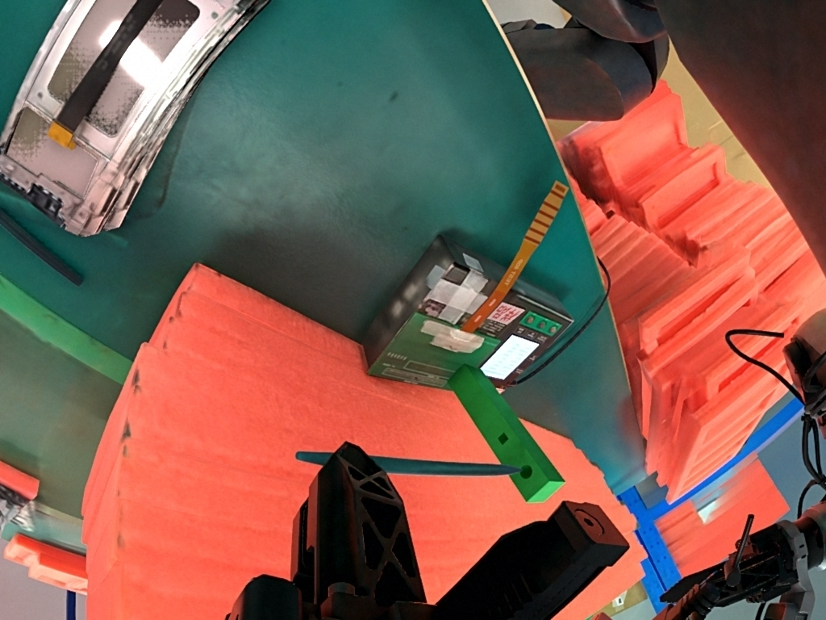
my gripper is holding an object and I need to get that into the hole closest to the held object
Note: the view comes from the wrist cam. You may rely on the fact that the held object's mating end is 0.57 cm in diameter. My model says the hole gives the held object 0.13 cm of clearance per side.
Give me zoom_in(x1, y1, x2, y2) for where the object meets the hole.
zoom_in(470, 410, 570, 510)
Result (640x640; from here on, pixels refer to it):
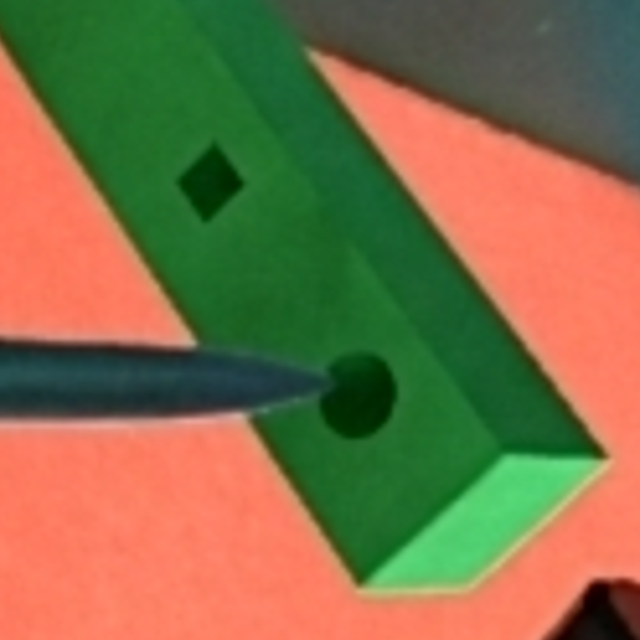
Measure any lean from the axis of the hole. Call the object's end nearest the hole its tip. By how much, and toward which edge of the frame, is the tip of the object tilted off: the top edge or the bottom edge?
3° toward the top edge
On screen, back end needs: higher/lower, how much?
Higher, 3°
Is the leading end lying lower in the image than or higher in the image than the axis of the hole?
higher
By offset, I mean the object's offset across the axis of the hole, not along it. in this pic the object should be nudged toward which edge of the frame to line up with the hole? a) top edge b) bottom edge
b
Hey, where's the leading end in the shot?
(325, 383)
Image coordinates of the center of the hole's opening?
(356, 394)
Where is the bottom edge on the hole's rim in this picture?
(351, 439)
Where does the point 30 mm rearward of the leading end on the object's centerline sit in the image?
(121, 382)
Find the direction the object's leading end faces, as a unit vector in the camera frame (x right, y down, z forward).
[0.74, 0.30, 0.61]
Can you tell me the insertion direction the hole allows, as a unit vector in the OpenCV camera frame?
[0.73, 0.35, 0.59]
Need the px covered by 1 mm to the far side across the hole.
9.4
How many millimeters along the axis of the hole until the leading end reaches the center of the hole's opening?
5 mm
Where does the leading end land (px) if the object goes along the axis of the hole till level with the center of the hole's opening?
(355, 386)
